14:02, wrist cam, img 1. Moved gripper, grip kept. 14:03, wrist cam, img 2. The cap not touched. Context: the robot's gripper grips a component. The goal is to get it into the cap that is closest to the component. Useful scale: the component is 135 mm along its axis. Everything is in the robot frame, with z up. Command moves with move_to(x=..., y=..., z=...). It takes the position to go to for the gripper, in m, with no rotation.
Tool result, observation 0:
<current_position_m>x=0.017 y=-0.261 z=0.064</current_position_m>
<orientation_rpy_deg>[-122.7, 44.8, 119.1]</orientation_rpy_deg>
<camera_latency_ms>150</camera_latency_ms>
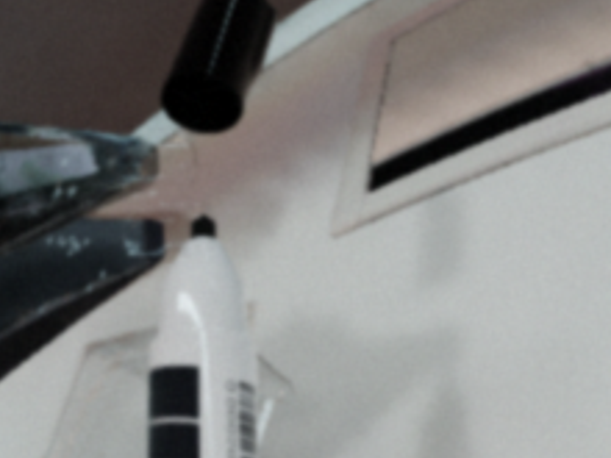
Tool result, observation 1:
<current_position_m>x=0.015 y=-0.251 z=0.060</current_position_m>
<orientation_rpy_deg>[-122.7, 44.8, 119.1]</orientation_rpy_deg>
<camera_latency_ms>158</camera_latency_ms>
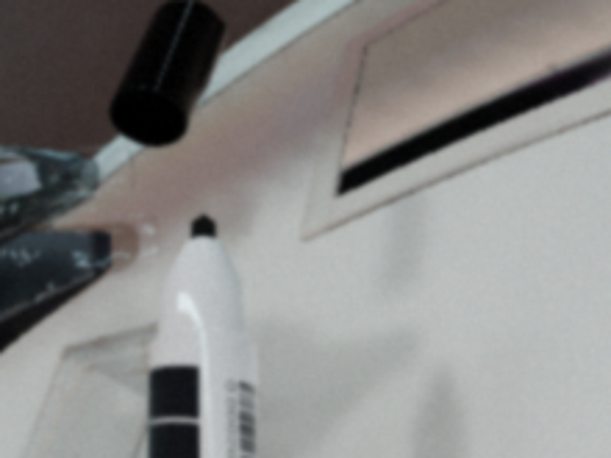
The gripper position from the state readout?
x=0.015 y=-0.251 z=0.060
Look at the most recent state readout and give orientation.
[-122.7, 44.8, 119.1]
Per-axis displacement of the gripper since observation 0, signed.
x=-0.002 y=0.010 z=-0.004
